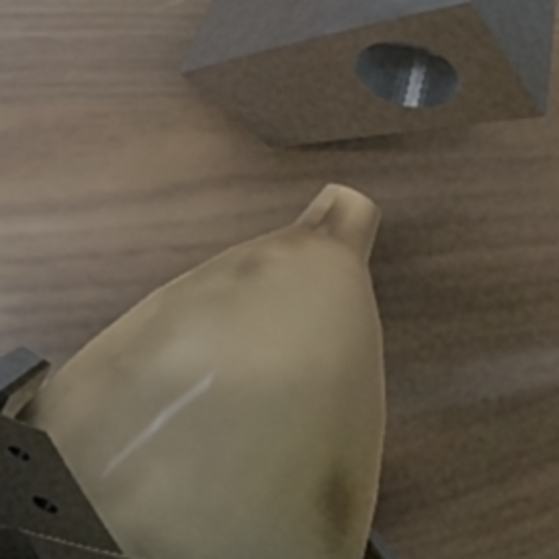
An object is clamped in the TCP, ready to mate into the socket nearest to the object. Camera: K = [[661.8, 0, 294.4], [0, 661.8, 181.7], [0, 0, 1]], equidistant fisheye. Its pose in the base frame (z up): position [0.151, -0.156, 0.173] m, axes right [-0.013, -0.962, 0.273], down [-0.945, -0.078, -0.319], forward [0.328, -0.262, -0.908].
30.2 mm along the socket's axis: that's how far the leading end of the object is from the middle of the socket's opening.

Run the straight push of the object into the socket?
No. Tilt the object's rear end 12° to the right and 5° toward the viewer, pivoting on its leading end. Move the object 3.8 mm to the right. Then push it straight in.
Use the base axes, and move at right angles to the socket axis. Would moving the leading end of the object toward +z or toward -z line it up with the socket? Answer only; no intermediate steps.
+z
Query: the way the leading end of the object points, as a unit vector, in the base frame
[0.87, -0.47, 0.14]
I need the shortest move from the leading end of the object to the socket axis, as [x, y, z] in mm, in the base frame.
[-1.1, -3.4, 1.2]
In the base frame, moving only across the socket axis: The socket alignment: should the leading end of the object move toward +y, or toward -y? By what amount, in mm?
-y, 3.4 mm
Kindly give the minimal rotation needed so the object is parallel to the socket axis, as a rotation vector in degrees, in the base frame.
[2, 8, 10]
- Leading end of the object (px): (355, 196)
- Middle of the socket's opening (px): (406, 76)
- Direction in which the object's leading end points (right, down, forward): [0.47, -0.83, 0.28]
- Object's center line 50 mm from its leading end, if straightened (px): (281, 449)
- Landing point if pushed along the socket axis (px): (389, 72)
